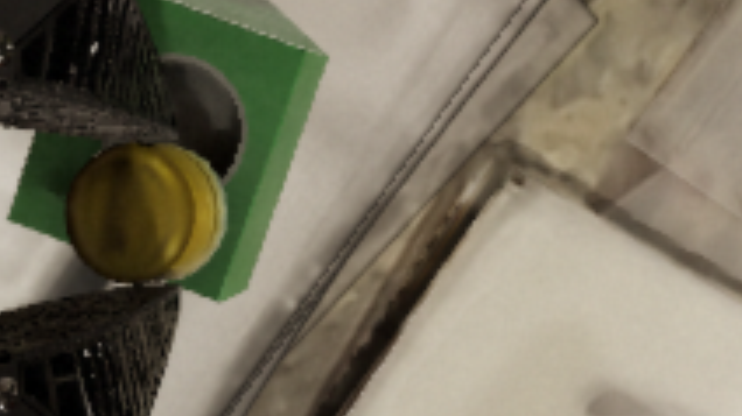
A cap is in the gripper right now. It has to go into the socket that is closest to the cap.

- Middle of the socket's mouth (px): (173, 130)
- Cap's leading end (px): (161, 212)
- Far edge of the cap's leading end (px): (96, 219)
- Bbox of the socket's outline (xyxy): [105, 60, 241, 199]
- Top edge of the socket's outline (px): (164, 60)
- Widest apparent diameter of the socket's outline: 140 px
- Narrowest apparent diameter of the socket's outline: 134 px
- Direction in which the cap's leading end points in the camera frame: [0.12, 0.03, 0.99]
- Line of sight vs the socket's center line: 23 degrees
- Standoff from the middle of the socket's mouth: 3.3 mm
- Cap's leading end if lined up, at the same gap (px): (166, 130)
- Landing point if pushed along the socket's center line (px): (168, 211)

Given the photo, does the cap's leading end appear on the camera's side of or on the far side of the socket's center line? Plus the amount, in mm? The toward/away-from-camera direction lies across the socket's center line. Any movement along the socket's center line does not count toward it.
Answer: Far side, 3.2 mm

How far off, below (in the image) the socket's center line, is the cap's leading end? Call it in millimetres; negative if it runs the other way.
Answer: 16.7

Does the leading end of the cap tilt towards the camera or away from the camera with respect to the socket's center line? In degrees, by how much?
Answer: Towards, 2 degrees

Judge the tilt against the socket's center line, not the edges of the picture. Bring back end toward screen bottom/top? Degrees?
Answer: Toward screen bottom, 5°
